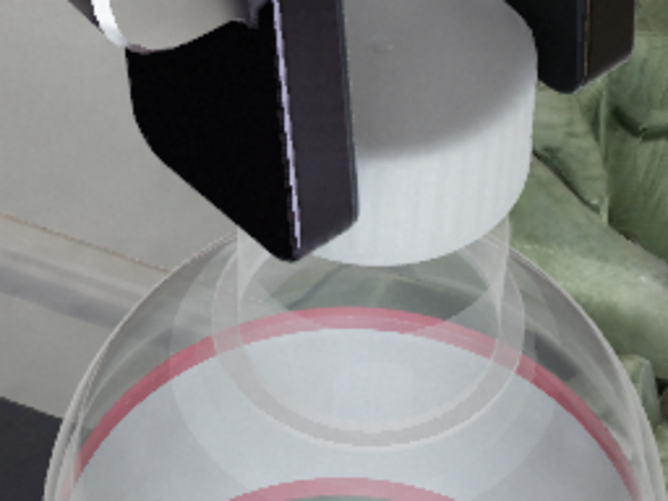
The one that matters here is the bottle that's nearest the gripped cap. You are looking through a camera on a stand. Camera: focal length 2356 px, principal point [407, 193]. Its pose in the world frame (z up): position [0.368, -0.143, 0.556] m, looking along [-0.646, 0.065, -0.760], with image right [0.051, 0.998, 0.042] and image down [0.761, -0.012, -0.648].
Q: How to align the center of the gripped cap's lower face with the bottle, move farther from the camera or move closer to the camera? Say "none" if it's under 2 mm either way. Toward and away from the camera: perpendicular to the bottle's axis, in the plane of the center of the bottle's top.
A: closer
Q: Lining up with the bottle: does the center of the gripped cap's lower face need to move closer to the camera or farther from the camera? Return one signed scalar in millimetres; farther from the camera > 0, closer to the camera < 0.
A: -7.1
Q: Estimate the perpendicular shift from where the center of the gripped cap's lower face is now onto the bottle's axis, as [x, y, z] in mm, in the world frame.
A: [7.1, -0.4, 0.0]
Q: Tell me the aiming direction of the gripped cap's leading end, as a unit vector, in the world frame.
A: [0.01, 0.00, -1.00]
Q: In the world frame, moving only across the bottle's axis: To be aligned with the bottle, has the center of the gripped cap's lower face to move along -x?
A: no
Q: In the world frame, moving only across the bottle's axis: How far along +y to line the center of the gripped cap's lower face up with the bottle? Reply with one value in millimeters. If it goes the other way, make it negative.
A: -0.4
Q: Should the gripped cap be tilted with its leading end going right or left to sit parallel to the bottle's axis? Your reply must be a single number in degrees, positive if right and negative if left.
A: 0
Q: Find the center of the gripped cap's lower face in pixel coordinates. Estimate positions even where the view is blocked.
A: [375, 145]
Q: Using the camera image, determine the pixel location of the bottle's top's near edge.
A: [362, 443]
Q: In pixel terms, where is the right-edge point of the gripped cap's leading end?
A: [530, 152]
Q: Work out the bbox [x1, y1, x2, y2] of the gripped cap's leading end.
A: [219, 34, 529, 265]
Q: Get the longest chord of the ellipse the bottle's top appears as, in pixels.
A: 313 px
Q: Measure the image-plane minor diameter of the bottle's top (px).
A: 249 px
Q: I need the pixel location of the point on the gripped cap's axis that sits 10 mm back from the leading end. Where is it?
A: [378, 66]
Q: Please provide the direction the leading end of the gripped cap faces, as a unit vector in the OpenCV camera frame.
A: [-0.04, 0.66, 0.75]
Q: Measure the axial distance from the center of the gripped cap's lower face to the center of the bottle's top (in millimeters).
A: 14.9 mm
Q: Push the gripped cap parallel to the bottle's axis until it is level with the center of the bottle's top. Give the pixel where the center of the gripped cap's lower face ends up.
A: [370, 251]
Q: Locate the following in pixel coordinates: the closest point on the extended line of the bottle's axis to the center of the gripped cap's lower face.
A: [374, 206]
